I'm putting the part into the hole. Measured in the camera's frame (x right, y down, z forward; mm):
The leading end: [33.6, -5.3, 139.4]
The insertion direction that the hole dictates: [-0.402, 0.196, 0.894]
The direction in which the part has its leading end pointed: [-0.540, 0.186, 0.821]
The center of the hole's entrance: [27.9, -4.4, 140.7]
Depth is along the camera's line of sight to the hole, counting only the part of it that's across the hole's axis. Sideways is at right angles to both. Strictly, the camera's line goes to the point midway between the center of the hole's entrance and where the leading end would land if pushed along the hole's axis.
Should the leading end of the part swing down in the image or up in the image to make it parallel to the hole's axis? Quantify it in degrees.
3° down
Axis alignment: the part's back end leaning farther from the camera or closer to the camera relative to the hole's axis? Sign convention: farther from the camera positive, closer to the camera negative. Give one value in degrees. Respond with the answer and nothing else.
8
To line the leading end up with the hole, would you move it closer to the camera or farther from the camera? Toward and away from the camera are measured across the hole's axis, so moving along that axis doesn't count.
closer
